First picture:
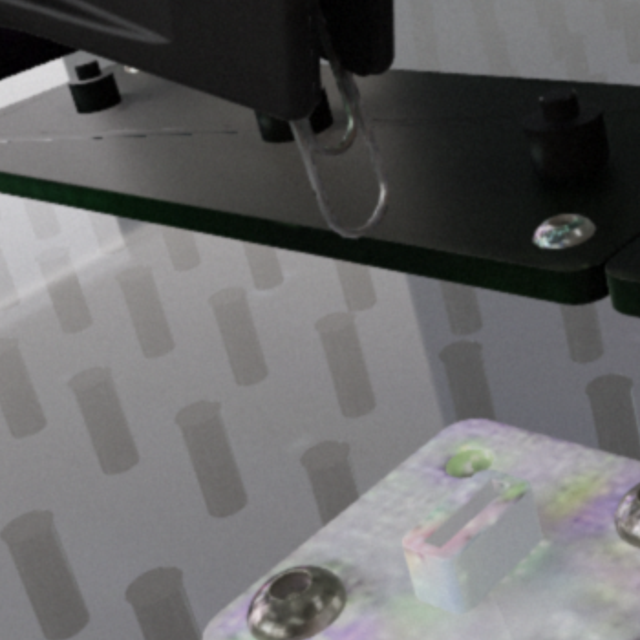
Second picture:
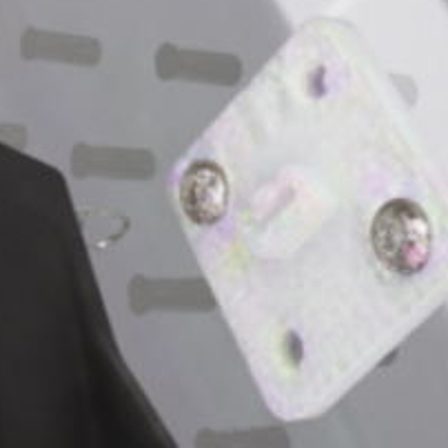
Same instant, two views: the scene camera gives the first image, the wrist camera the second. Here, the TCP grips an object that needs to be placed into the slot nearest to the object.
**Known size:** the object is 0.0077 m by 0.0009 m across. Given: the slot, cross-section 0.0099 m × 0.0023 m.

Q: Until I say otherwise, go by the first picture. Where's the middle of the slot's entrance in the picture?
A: (467, 511)
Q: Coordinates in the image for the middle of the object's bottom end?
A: (369, 233)
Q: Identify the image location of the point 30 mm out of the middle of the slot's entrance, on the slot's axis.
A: (395, 224)
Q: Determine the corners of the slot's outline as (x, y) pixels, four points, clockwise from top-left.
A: (423, 540), (491, 478), (509, 484), (441, 546)
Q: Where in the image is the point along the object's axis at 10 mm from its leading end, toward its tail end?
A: (333, 130)
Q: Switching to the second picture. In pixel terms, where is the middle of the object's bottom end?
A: (124, 232)
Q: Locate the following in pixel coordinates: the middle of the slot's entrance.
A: (269, 210)
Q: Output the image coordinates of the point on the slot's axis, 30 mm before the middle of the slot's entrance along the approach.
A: (104, 202)
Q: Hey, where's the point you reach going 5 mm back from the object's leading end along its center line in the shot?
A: (96, 230)
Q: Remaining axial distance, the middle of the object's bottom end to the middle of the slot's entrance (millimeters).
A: 29 mm
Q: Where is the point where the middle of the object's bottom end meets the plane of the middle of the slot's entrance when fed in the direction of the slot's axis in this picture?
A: (282, 237)
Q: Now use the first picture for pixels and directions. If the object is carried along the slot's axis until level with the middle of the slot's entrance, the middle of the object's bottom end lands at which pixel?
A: (438, 500)
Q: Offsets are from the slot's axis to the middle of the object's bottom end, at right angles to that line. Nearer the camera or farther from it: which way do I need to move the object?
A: Nearer the camera.
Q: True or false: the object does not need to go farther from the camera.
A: True
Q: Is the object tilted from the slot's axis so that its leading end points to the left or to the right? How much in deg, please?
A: 5 deg right
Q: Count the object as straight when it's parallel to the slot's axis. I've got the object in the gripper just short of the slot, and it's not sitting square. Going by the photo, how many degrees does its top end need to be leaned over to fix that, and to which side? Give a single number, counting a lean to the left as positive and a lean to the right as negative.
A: -5°
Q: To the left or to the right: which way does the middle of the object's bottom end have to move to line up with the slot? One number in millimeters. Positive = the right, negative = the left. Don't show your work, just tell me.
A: 2
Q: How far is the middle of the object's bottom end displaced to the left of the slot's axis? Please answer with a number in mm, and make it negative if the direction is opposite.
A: 2
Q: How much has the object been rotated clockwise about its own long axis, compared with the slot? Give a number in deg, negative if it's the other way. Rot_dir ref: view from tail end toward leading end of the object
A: 0
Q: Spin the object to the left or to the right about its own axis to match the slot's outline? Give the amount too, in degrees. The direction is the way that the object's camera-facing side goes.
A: 0 deg
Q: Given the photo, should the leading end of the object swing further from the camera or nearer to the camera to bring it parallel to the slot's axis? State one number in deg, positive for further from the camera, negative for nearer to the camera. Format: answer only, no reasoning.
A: -1
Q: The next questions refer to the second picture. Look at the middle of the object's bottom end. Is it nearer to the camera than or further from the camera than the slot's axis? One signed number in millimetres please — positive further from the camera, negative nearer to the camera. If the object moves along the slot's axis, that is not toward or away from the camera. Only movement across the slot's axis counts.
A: -2
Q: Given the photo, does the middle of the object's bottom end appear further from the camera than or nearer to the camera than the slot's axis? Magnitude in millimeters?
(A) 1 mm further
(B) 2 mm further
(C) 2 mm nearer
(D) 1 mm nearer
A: C
